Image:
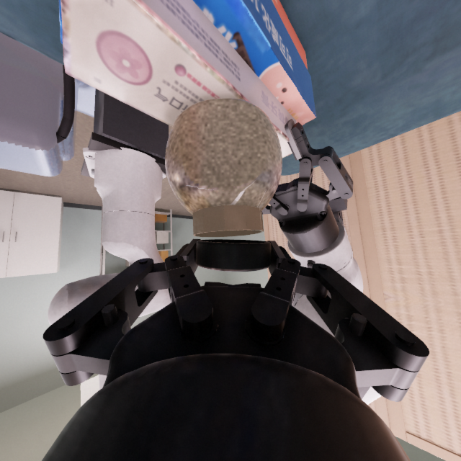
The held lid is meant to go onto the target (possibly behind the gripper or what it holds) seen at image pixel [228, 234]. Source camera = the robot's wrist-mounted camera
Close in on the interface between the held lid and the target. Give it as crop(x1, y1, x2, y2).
crop(150, 180, 290, 320)
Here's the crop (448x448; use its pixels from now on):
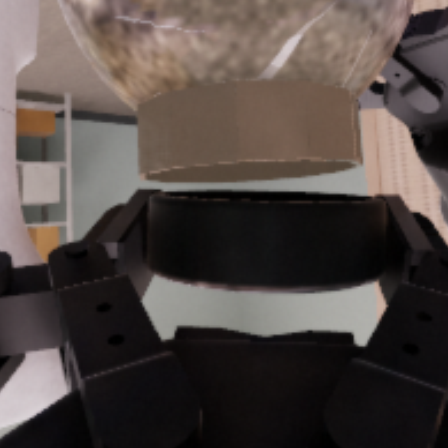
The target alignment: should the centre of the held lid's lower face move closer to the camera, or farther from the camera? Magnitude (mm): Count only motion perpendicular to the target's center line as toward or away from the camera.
Hard to tell from this view: probably between 18.0 mm closer and 9.0 mm farther. I'd look again from closer, or from another side.
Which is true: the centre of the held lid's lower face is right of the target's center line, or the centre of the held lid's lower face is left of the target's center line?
right
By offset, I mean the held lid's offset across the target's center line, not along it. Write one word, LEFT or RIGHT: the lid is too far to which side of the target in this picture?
RIGHT
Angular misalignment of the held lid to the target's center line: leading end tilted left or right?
right
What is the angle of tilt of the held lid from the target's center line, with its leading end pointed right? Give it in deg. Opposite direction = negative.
4
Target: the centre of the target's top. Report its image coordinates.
(250, 173)
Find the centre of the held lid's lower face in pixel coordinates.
(267, 194)
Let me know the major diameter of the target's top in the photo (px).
224
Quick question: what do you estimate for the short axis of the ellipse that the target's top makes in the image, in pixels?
21
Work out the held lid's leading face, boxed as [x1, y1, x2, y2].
[149, 189, 386, 202]
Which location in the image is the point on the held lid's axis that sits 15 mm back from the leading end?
(266, 248)
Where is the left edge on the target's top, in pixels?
(139, 179)
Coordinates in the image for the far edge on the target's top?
(252, 181)
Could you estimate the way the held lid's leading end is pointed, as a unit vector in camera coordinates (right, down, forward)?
[0.02, -1.00, 0.02]
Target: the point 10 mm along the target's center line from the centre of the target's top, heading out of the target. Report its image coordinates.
(252, 211)
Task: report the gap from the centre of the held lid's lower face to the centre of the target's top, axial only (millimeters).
5.3
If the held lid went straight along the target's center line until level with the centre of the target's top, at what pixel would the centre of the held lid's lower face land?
(266, 176)
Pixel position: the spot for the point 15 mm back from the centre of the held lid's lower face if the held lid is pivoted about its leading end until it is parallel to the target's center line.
(270, 248)
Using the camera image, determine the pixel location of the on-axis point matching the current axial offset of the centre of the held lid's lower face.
(251, 193)
